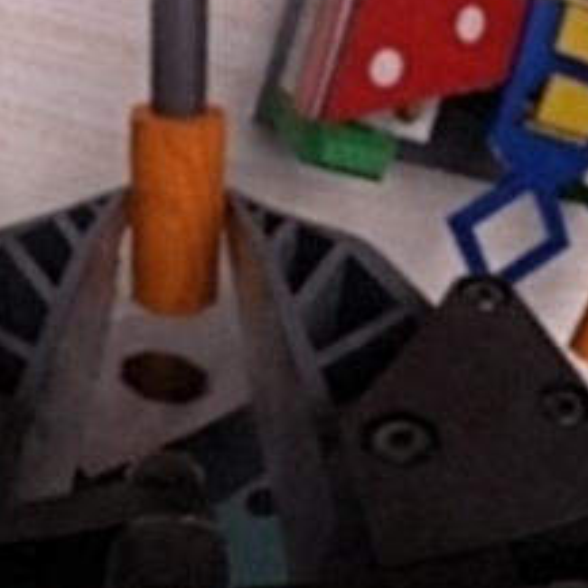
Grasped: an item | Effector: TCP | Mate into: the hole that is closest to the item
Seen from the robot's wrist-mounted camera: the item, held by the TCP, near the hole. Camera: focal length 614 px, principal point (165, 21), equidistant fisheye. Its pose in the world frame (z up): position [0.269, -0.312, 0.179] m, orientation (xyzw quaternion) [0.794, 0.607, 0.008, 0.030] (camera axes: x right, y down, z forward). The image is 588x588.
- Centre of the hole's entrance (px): (164, 376)
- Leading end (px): (174, 293)
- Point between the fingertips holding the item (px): (176, 196)
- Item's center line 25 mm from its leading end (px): (177, 182)
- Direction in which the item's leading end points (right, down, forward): [-0.01, 0.99, 0.16]
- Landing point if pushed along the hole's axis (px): (156, 368)
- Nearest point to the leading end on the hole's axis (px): (183, 300)
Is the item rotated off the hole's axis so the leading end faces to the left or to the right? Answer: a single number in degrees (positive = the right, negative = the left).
10
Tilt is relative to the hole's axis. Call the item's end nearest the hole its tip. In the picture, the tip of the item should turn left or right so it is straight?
left
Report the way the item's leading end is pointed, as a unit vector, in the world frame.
[0.96, -0.27, -0.11]
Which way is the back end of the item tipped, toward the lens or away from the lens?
Toward the lens
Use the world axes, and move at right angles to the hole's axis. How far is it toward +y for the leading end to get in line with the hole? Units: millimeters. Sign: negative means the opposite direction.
1.7
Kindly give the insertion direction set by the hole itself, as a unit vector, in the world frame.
[0.89, -0.45, 0.00]
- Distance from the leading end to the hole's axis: 3.1 mm
